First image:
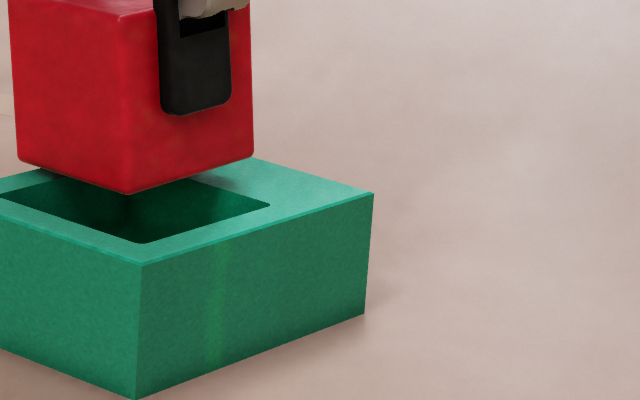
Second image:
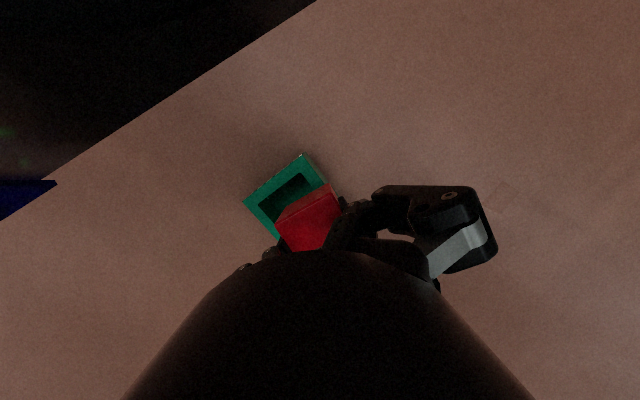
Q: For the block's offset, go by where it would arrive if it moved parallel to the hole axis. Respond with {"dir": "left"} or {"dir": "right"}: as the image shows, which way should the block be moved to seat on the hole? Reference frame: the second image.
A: {"dir": "left"}
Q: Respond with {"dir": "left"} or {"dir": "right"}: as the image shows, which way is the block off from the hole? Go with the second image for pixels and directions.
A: {"dir": "right"}
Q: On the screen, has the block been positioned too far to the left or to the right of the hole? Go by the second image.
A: It has been positioned too far to the right.
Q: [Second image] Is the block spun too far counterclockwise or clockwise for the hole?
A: Clockwise
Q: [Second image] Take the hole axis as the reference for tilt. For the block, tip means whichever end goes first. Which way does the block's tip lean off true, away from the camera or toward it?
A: Away
